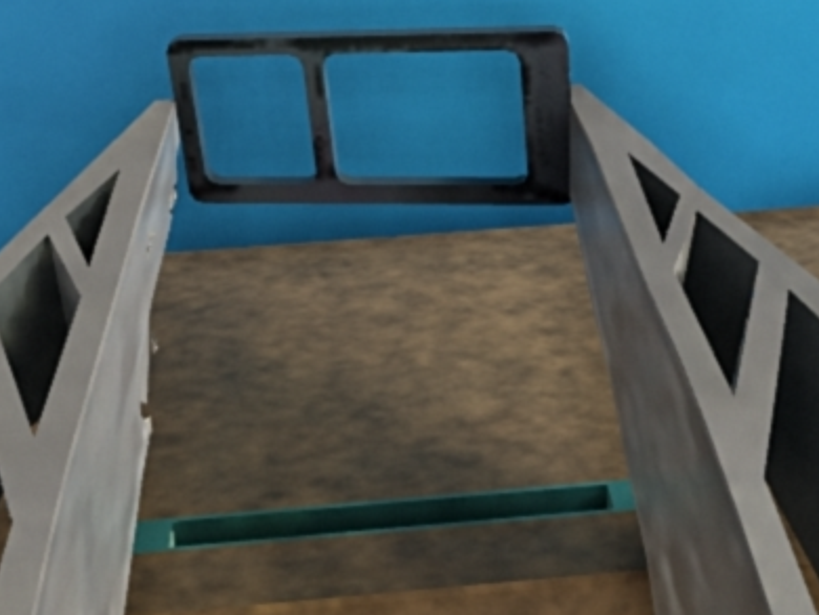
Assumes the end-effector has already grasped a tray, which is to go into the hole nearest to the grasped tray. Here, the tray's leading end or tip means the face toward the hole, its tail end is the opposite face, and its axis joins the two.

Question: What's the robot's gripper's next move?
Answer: Roll the tray 10° anticlockwise, as seen from its tail end. Move the tray 13.1 mm nearer to the camera. Then slide it straight in.
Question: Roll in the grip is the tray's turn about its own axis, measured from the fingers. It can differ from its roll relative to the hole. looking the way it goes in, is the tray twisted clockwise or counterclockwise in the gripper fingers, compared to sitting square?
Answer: clockwise
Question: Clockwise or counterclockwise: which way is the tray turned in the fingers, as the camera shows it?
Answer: clockwise
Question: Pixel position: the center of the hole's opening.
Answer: (393, 515)
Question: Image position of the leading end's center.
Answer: (381, 200)
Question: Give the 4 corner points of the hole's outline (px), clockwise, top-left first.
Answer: (172, 521), (606, 484), (614, 508), (169, 547)
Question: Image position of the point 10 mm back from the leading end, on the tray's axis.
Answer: (375, 82)
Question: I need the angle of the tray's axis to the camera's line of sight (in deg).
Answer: 62°
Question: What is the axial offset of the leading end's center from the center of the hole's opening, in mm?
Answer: 18.6 mm
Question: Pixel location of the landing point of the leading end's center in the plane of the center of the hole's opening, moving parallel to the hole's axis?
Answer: (391, 406)
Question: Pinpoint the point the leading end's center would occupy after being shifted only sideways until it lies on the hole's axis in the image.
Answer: (382, 288)
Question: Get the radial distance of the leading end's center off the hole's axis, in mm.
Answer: 13.1 mm
